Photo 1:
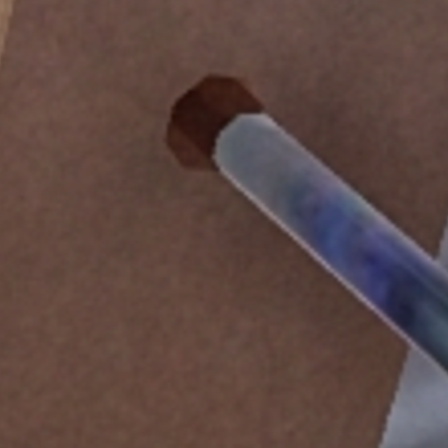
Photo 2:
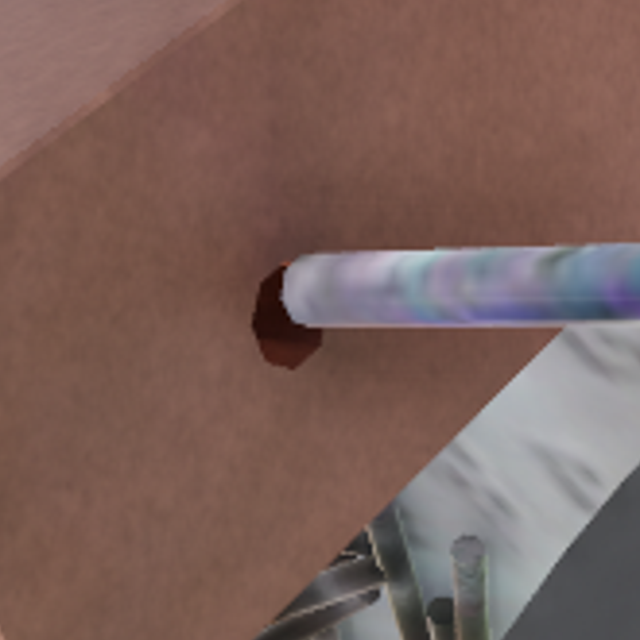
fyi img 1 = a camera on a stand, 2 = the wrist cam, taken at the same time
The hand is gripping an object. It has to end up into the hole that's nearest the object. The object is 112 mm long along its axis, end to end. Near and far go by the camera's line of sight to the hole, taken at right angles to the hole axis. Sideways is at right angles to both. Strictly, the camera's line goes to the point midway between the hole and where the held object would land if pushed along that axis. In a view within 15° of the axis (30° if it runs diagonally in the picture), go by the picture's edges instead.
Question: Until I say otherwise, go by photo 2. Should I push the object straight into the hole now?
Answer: No. Swing the object's tail end 5 deg toward the bottom of the picture, pivoting on its leading end. Shift the object 2 mm toward the bottom of the picture. Then push it straight in.
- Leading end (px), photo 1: (244, 144)
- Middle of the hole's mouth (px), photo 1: (214, 122)
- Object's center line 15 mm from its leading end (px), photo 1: (372, 257)
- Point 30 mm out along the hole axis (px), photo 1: (447, 347)
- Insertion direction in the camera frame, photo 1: [-0.42, -0.41, 0.81]
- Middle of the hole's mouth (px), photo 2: (290, 315)
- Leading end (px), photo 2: (307, 290)
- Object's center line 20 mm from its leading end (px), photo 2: (537, 286)
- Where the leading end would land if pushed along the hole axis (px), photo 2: (289, 288)
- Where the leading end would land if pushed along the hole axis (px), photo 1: (232, 133)
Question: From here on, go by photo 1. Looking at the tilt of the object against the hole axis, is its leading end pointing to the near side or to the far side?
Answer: Near side
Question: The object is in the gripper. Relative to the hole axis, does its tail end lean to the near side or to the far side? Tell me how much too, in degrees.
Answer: Far side, 5 deg
